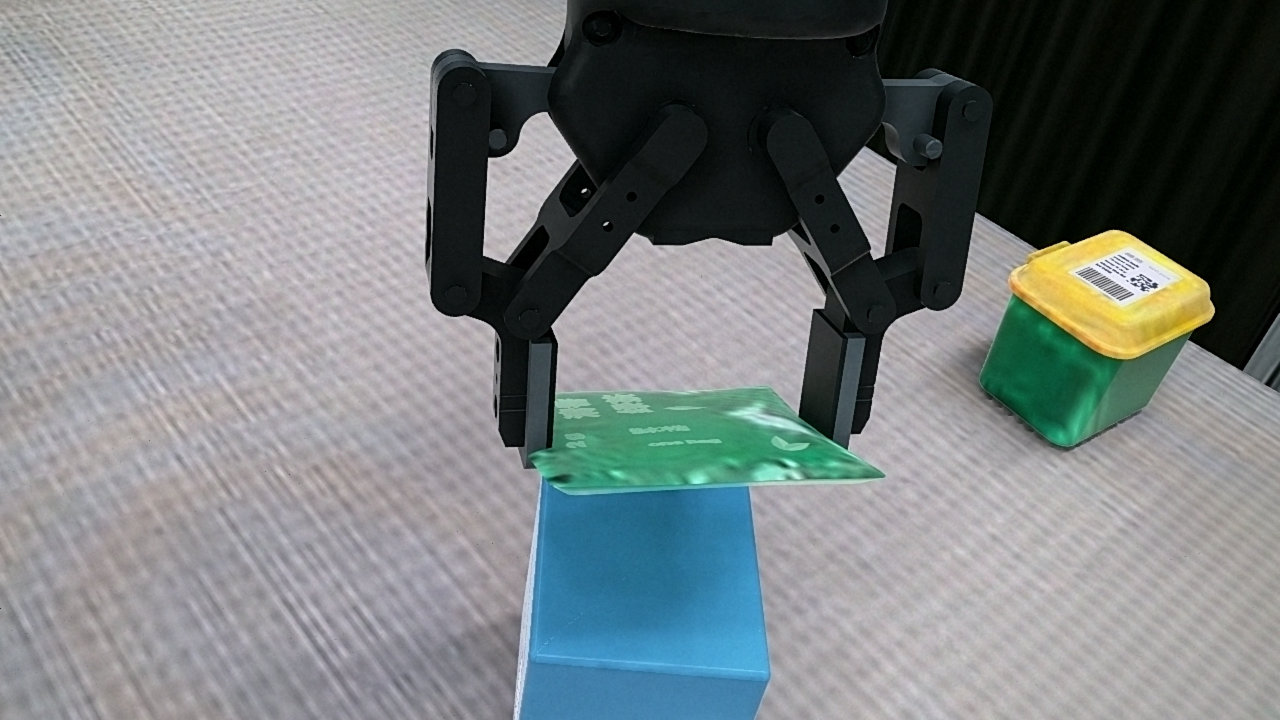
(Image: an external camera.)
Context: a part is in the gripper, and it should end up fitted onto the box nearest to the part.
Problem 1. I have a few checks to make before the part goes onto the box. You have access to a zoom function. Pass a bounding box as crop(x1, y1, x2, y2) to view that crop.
crop(470, 50, 1140, 720)
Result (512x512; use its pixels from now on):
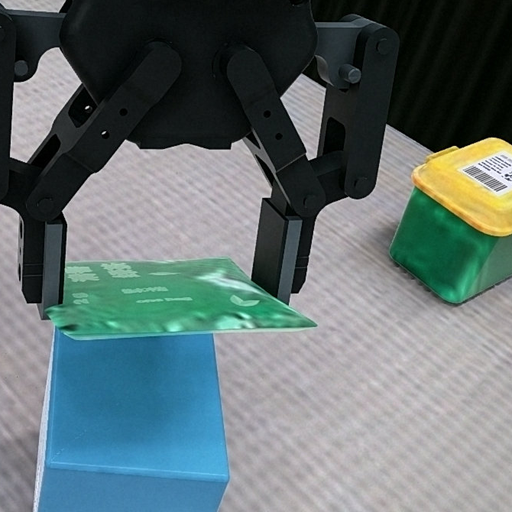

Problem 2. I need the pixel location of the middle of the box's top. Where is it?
[137, 387]

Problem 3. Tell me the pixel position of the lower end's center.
[154, 298]

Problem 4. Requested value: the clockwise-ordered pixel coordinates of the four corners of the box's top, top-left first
[56, 309], [212, 324], [231, 479], [45, 464]

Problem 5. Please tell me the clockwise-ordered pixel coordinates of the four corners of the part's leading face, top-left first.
[28, 270], [223, 265], [311, 333], [57, 344]

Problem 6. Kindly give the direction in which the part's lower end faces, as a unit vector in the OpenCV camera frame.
[-0.02, 0.98, 0.20]

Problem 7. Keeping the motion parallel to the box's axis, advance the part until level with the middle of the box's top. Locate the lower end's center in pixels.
[135, 380]

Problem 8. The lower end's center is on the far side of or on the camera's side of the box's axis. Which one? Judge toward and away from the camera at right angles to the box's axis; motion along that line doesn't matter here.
Far side

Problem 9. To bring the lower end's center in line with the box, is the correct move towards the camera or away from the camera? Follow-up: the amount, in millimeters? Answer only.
Towards, 3.7 mm

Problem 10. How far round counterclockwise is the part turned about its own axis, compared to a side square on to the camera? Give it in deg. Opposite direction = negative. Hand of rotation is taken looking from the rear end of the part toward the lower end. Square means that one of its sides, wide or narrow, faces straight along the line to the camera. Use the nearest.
14

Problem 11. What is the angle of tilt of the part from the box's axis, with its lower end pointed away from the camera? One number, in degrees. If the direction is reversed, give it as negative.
-26

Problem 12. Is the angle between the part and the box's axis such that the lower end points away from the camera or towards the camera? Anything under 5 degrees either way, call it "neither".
Towards

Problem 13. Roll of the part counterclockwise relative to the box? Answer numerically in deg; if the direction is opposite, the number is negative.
8

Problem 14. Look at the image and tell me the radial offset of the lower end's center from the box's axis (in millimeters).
4.0 mm
